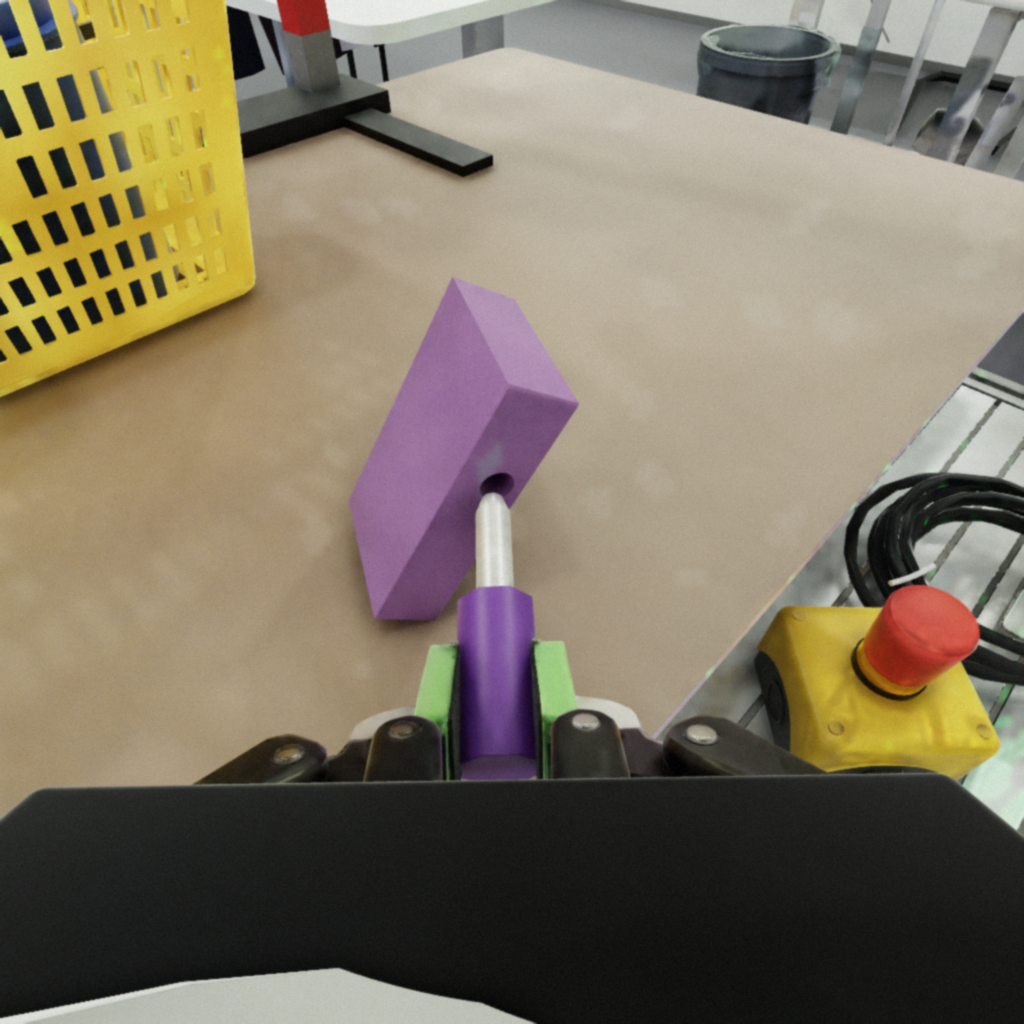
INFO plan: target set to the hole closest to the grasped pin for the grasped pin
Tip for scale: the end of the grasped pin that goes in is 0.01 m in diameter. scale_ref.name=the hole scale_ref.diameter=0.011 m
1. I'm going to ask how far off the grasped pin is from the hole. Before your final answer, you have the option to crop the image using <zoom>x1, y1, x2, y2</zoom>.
<zoom>420, 470, 580, 630</zoom>
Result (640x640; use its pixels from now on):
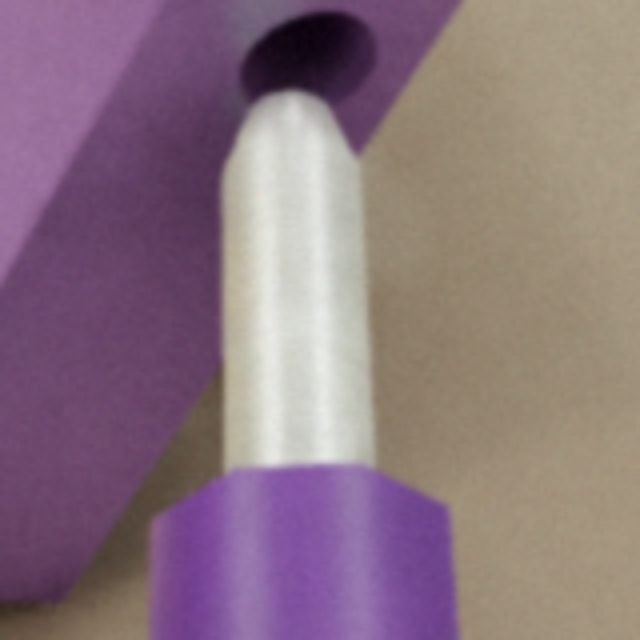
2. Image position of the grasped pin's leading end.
(289, 115)
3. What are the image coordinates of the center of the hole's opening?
(308, 65)
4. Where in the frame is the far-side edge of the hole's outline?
(326, 109)
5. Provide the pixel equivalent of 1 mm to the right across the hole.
13.2
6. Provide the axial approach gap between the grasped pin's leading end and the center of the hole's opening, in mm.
6.0 mm
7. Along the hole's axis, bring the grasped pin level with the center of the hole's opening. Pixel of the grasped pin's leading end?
(266, 60)
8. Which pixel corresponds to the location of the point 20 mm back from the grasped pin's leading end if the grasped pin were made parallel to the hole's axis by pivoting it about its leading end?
(374, 318)
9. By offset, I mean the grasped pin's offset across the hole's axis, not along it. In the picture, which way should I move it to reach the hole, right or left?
right
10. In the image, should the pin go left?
No
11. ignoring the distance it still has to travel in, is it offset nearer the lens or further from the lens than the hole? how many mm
nearer the lens, 2.4 mm
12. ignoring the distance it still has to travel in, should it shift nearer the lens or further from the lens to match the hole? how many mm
further from the lens, 2.4 mm
